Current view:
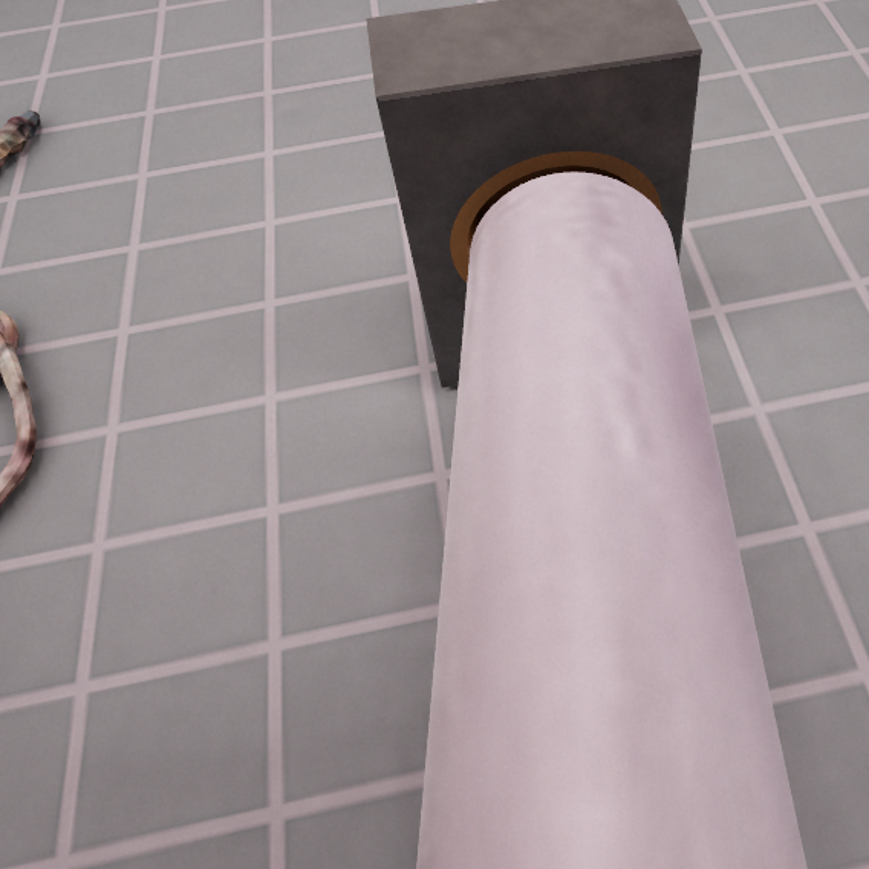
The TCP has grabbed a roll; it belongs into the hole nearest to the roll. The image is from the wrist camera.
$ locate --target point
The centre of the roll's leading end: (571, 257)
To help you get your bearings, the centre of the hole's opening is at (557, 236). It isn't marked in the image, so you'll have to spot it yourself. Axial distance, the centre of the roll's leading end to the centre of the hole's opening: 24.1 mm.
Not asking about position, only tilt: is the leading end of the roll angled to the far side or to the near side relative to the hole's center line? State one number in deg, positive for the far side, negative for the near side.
13.0

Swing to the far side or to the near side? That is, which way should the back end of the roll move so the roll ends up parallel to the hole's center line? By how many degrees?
13.0° to the far side

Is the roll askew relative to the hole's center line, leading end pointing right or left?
Right

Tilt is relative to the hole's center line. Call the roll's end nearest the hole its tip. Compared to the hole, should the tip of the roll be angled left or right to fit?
Left.

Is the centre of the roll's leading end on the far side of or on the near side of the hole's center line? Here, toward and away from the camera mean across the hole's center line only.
Near side

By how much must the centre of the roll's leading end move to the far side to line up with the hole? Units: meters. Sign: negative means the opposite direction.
0.0173

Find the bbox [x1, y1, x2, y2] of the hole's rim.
[467, 165, 645, 297]

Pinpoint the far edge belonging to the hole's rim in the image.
(573, 292)

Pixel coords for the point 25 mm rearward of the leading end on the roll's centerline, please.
(576, 328)

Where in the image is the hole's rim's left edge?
(470, 261)

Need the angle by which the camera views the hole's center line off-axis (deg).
46.3

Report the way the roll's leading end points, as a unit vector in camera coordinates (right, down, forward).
[-0.03, -0.64, 0.77]

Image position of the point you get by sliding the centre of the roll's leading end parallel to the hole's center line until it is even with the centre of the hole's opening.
(551, 186)

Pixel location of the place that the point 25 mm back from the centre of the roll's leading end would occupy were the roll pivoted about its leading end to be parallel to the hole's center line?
(596, 343)

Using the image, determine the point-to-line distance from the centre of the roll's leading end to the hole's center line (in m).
0.0174
